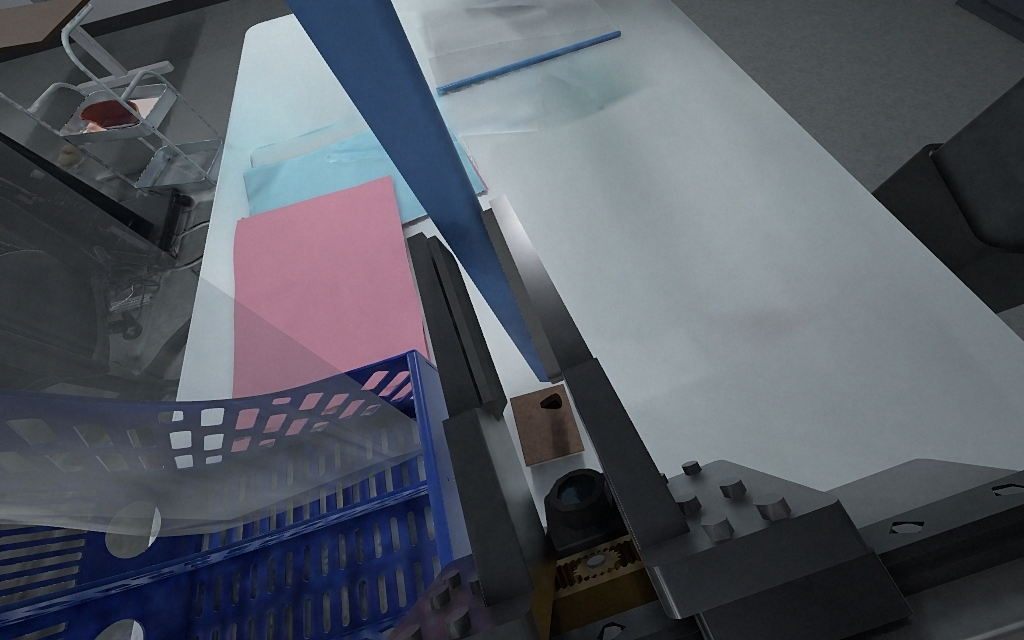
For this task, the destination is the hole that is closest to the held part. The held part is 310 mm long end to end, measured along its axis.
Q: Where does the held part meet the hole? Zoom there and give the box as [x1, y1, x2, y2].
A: [490, 340, 590, 440]
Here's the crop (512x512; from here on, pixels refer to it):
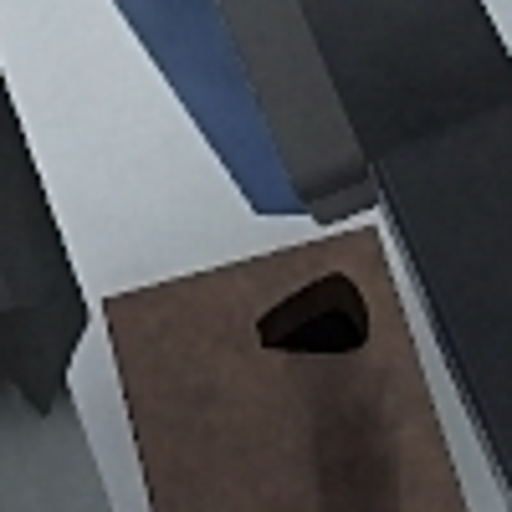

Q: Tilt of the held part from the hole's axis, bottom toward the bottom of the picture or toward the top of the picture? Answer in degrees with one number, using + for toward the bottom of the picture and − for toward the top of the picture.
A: -1

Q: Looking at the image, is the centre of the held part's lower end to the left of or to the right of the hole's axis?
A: left

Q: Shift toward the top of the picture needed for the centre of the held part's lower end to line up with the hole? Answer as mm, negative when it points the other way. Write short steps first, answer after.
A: Bottom at (294, 194), hole at (312, 319)
Gap along the axis ≈ 29.8 mm
Pushed straight in, it lands at (297, 241)
Its miss has a component of 79.2 px toward the top of the picture
Scale that way ≈ 6.21 px/mm
Offset = 79.2 / 6.21 = 12.8 mm
Answer: -12.8

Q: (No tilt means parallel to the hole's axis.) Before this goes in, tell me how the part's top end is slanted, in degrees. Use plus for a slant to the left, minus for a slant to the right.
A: +6°

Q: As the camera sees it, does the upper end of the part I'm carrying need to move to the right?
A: Yes
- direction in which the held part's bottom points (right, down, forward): [0.22, 0.39, 0.89]
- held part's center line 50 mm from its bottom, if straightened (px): (287, 87)
